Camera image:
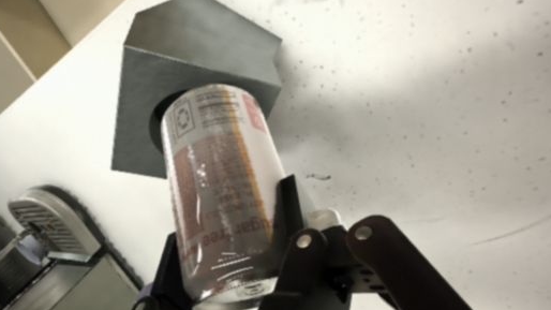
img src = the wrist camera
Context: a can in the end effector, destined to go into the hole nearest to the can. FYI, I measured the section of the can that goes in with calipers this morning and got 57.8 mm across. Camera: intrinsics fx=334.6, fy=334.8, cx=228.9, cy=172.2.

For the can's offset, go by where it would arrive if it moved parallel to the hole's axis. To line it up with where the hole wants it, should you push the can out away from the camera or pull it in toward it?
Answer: Push out
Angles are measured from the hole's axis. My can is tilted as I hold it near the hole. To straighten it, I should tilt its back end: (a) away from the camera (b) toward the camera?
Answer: b
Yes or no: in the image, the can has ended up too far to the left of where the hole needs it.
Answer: No
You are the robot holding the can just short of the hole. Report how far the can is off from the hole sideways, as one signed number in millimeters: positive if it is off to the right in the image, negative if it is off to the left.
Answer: +8 mm
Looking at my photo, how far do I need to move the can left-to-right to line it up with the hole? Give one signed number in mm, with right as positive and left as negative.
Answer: -8 mm
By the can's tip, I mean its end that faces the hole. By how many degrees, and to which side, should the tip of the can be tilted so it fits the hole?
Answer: 9.3° to the right
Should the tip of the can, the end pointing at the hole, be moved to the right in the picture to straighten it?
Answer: Yes
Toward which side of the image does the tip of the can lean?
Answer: Left
